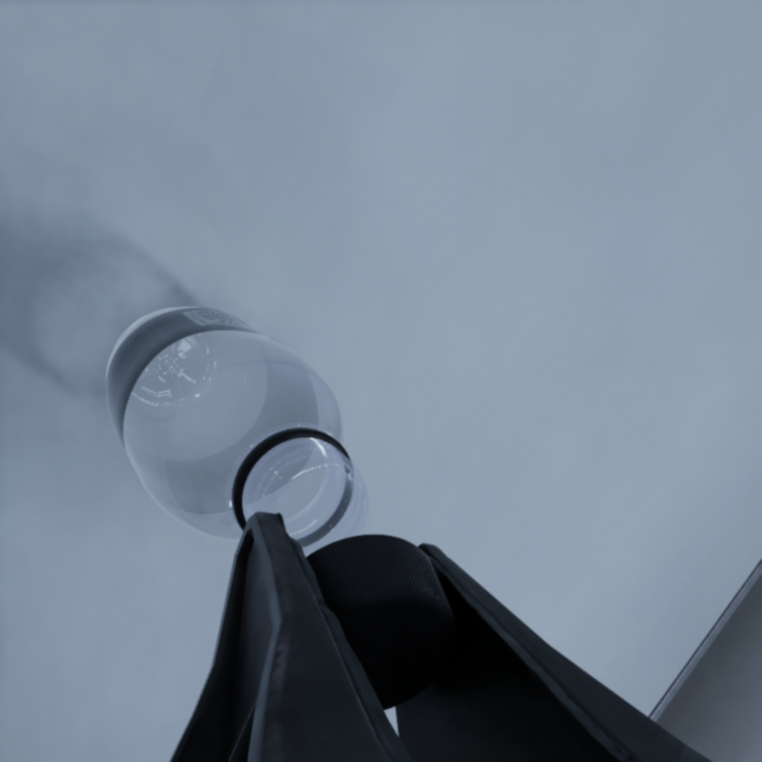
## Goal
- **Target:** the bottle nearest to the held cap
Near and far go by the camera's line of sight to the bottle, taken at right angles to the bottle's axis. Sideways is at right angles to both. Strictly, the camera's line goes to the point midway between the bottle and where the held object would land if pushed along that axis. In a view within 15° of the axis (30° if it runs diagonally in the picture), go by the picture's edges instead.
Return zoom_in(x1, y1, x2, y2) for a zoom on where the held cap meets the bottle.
zoom_in(110, 372, 500, 762)
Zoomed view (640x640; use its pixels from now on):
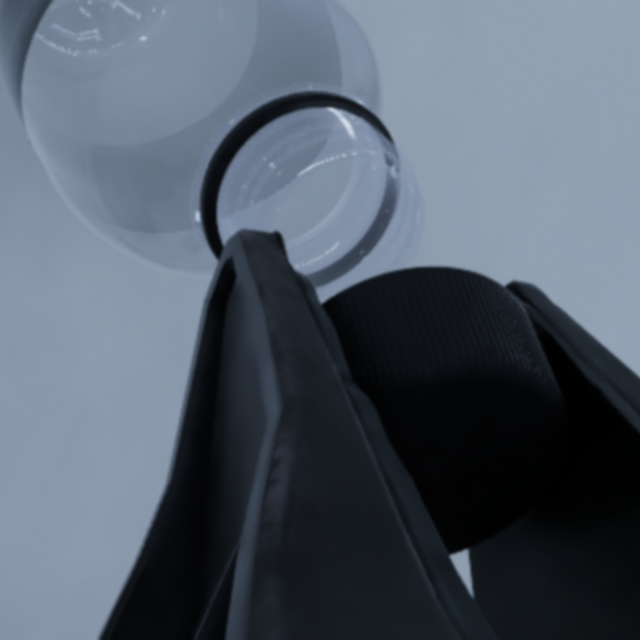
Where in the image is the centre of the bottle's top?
x=345, y=235
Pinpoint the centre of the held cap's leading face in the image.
x=404, y=369
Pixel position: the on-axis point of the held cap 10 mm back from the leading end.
x=426, y=441
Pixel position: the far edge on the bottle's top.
x=395, y=288
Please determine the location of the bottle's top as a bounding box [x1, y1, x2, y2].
[258, 148, 426, 319]
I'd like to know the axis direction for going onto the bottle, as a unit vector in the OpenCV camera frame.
[-0.48, -0.24, 0.84]
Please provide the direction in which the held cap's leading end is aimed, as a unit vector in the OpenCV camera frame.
[-0.26, -0.48, 0.84]
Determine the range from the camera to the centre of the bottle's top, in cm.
15.5 cm
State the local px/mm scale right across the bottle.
7.5
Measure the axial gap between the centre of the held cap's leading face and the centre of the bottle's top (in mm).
29.5
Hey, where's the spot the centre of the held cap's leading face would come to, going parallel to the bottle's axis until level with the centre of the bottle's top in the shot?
x=303, y=257
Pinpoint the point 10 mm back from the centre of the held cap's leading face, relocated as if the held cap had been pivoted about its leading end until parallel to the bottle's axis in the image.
x=448, y=418
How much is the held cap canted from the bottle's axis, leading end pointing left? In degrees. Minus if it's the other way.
-19
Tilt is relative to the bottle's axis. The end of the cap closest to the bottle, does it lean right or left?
It leans right.
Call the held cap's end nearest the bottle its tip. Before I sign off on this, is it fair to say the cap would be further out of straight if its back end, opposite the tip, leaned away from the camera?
Yes
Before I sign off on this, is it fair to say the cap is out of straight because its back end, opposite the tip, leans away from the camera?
Yes
